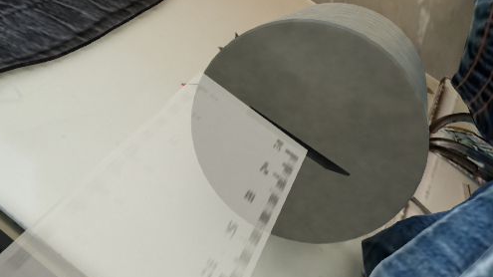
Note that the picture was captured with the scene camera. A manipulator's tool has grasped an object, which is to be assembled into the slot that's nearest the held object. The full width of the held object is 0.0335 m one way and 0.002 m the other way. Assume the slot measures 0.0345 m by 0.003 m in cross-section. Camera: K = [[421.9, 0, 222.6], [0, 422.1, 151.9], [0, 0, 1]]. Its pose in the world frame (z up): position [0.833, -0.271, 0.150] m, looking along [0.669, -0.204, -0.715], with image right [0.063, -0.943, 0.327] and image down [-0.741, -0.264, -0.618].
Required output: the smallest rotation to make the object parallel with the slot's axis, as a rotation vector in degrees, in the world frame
[3, 9, -4]

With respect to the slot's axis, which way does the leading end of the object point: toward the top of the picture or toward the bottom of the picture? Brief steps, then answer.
Leading end at (252, 113)
50 mm back along its center line: (148, 256)
If it were straight, that would be at (143, 212)
The difference has a component of 47.8 px toward the bottom of the picture
At about 5.25 px/mm, that's 47.8 / 5.25 = 9.1 mm
Its rear end leans asin(9.1 / 50) = 10° that way, so its leading end points toward the top of the picture
So: up

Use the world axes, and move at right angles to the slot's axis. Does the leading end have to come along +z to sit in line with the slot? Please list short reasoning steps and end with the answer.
Move right ≈ 8.4 mm, along [-0.30, -0.84, 0.46]
Move toward the bottom of the picture ≈ 12.9 mm, along [-0.40, -0.32, -0.86]
z: 8.4 × 0.46 + 12.9 × -0.86 = -7.2 mm
So: no

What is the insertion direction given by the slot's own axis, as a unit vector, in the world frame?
[0.87, -0.44, -0.23]

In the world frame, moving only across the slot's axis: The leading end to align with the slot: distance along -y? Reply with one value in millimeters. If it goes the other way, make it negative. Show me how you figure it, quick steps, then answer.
Move right ≈ 8.4 mm, along [-0.30, -0.84, 0.46]
Move toward the bottom of the picture ≈ 12.9 mm, along [-0.40, -0.32, -0.86]
y: 8.4 × -0.84 + 12.9 × -0.32 = -11.2 mm
So: +11.2

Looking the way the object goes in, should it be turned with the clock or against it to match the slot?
Against it

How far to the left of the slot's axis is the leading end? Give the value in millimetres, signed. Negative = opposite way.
+8.4

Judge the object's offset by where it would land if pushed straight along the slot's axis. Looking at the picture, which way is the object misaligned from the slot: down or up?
Up

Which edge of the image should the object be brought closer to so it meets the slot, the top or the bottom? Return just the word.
bottom
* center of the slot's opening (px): (296, 143)
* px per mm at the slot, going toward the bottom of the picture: 3.2
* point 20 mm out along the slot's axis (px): (276, 172)
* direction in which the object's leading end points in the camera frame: [0.39, -0.54, 0.74]
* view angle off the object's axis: 35 deg
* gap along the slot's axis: 15.5 mm
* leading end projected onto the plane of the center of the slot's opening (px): (270, 96)
